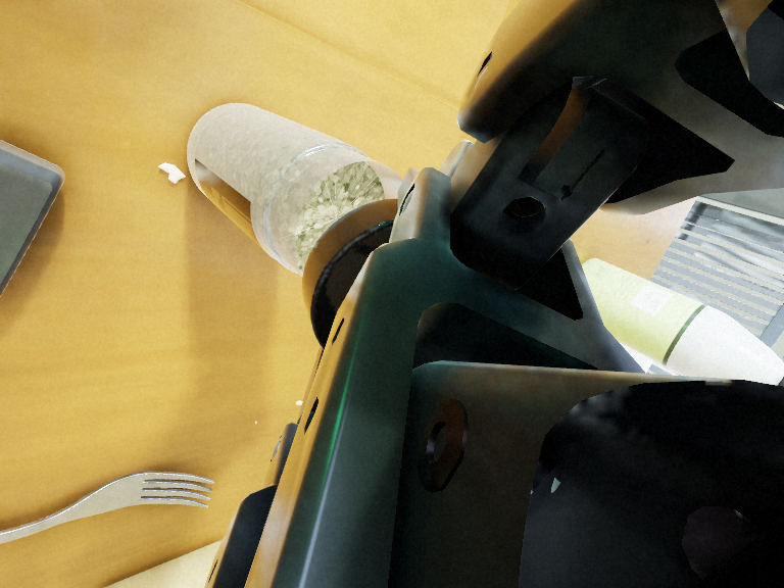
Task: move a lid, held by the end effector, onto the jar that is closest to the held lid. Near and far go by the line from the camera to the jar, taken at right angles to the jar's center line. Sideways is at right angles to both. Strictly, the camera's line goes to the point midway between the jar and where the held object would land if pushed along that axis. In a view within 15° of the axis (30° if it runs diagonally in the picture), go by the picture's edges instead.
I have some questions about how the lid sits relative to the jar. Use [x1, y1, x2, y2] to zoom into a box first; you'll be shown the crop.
[70, 0, 440, 370]
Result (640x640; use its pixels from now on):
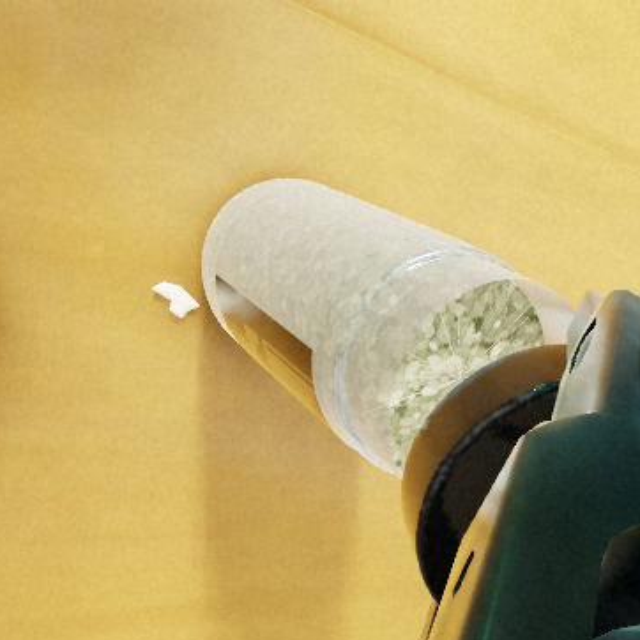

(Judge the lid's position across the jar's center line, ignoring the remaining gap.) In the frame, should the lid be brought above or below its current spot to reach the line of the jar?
Above

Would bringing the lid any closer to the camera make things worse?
No

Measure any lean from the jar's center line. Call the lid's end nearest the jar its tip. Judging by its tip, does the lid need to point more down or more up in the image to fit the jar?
down

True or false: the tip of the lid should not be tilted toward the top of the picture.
True

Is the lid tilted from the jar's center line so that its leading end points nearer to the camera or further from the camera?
further

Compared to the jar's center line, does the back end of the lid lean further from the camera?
no

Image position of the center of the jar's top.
[460, 378]

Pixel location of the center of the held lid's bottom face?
[546, 483]

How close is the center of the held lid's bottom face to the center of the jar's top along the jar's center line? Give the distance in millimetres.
26 mm

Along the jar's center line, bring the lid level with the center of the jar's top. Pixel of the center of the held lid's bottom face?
[459, 421]
